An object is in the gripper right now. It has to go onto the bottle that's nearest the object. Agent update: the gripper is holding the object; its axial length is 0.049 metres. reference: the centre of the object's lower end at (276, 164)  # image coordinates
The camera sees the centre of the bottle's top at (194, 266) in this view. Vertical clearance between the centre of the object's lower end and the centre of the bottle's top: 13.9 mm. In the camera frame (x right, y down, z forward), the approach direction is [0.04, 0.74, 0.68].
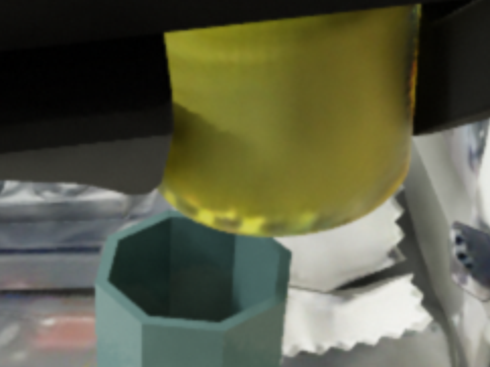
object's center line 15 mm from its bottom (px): (275, 40)
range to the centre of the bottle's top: 16.1 cm
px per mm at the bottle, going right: 8.6
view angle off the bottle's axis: 52 degrees
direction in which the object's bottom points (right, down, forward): [0.11, 0.74, 0.66]
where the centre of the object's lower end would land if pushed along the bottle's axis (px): (268, 265)
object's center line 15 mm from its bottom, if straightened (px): (286, 40)
